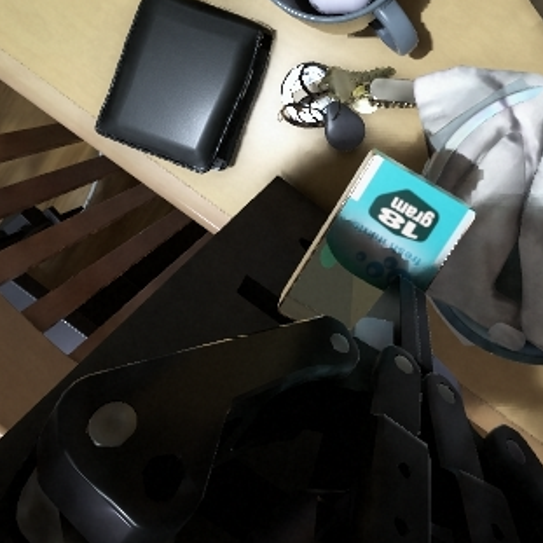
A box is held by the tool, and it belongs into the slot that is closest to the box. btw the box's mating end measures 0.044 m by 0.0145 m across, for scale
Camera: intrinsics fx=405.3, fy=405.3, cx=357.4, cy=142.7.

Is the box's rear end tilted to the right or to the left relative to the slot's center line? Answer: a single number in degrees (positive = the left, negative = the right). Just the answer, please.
7
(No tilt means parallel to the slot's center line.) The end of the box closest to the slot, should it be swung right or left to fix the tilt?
It should be swung left.
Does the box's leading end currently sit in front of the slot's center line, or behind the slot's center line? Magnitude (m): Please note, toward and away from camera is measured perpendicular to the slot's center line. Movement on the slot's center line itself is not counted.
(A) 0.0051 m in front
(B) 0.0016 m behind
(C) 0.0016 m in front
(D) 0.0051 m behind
A
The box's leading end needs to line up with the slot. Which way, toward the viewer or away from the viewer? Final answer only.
Away
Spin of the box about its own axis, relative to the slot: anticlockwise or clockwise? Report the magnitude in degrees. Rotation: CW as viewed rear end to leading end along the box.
0°
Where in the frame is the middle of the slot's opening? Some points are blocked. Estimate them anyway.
(285, 314)
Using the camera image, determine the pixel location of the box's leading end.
(326, 328)
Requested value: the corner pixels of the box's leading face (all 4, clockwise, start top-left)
(281, 292), (374, 345), (375, 368), (274, 310)
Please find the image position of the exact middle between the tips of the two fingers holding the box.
(394, 302)
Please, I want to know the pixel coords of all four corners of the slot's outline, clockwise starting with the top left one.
(246, 273), (330, 335), (327, 358), (235, 291)
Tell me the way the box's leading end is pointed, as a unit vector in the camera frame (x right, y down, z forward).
[-0.51, 0.85, 0.10]
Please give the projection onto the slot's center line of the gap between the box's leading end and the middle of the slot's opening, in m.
0.0104 m
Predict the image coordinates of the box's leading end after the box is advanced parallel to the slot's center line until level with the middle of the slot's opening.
(310, 348)
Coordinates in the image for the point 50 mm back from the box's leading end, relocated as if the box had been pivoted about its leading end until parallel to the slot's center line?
(408, 230)
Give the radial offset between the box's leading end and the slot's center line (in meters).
0.0168 m
